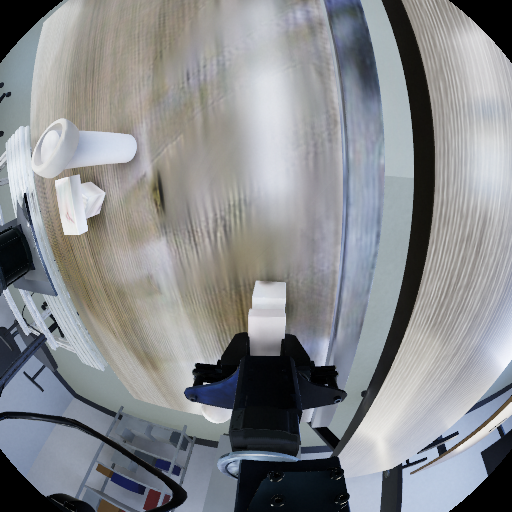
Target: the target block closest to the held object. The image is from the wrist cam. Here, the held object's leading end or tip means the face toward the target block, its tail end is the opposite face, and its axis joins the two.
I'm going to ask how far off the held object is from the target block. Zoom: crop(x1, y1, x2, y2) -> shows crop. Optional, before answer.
crop(220, 270, 340, 390)
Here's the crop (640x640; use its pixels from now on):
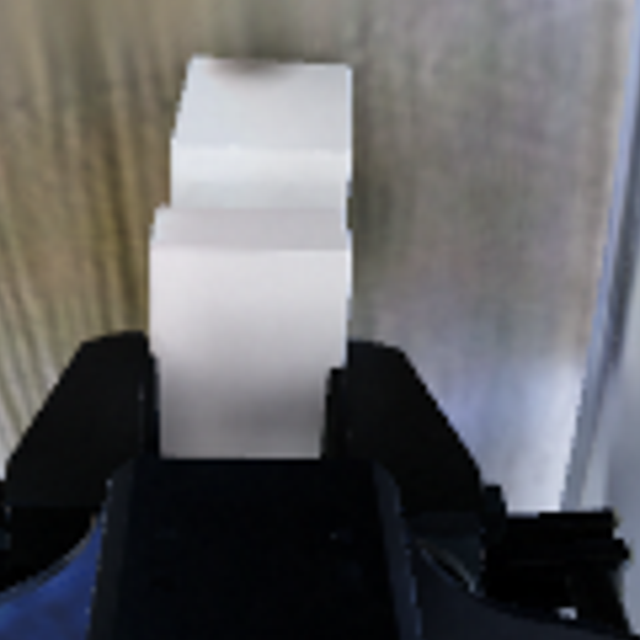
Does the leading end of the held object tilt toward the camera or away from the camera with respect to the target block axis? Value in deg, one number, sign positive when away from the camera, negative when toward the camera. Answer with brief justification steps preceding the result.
If it were straight, the held object would be seen about 45° from end-on
It's seen about 33° from end-on
Its tail end leans 45 - 33 = 12° toward the camera, so its leading end points away from the camera
Answer: 12
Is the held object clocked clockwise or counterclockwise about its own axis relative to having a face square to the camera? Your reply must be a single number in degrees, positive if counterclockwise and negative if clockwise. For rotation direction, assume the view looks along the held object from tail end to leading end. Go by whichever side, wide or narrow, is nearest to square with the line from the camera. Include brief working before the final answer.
Across its leading end, its midline runs from (156, 362) to (333, 365)
Square to the camera, that would run from (157, 364) to (333, 363)
So it's rolled about 2° clockwise
Answer: -2
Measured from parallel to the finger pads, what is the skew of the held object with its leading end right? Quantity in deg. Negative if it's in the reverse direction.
0
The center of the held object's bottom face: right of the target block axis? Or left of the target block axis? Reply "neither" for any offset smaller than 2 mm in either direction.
neither
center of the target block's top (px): (254, 285)
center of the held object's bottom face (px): (245, 364)
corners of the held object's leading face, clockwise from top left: (156, 203), (344, 206), (322, 500), (157, 497)
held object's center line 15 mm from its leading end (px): (245, 417)
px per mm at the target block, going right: 5.7
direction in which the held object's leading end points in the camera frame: [0.04, -0.21, 0.98]
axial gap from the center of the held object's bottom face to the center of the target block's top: 19.8 mm
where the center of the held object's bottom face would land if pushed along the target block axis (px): (253, 286)
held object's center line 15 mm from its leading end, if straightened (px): (237, 432)
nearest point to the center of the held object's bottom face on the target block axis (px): (245, 364)
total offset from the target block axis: 0.2 mm
